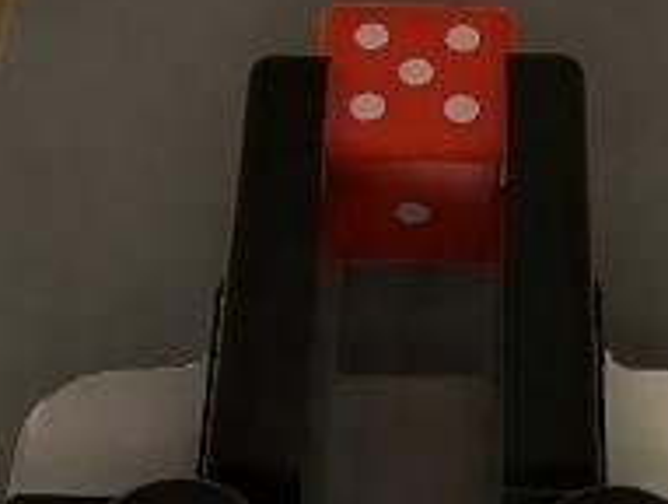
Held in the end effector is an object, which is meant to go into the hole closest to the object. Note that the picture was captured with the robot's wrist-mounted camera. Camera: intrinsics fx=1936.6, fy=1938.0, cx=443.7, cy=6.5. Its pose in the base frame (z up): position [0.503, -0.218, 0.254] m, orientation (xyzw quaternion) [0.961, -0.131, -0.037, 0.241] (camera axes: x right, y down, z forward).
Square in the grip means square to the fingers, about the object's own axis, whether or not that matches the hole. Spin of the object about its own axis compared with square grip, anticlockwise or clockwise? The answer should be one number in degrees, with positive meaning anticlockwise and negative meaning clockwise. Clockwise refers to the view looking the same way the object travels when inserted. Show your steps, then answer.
Across its leading end, its midline runs from (322, 190) to (508, 195)
Square in the fingers, that would run from (322, 190) to (508, 194)
So it's rolled about 0°
Final answer: 0

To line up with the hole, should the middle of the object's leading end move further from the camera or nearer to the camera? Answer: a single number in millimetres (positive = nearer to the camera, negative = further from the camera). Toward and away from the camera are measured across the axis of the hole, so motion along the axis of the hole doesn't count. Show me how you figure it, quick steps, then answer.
Leading end at (415, 192), hole at (418, 286)
Gap along the axis ≈ 18.8 mm
Pushed straight in, it lands at (421, 317)
Its miss has a component of 30.7 px nearer to the camera
Scale that way ≈ 9.52 px/mm
Offset = 30.7 / 9.52 = 3.2 mm
Final answer: -3.2

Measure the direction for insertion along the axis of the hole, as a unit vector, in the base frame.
[-0.24, -0.91, -0.35]

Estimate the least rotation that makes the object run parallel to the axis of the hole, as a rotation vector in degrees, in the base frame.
[1, -1, 2]

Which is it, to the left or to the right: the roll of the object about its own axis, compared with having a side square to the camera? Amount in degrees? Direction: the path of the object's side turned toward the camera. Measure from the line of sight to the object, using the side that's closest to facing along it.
2° left

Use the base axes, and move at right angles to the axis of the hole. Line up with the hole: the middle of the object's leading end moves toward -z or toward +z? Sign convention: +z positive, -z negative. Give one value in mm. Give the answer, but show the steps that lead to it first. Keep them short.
Move to the right ≈ -0.1 mm, along [0.97, -0.24, -0.05]
Move further from the camera ≈ 3.2 mm, along [0.04, 0.35, -0.94]
z: -0.1 × -0.05 + 3.2 × -0.94 = -3.0 mm
Final answer: -3.0

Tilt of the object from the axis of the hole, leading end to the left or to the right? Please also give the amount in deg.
2° left

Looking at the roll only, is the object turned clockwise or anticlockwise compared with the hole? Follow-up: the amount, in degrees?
1° clockwise

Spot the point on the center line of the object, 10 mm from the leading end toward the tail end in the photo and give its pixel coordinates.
(415, 115)

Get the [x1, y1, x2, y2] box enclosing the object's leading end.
[316, 117, 508, 272]

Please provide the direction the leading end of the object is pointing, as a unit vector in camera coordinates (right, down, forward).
[-0.01, 0.67, 0.74]

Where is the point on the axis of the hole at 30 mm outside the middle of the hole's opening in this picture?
(408, 74)

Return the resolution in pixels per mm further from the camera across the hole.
9.4

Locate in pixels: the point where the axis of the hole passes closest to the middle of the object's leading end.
(412, 161)
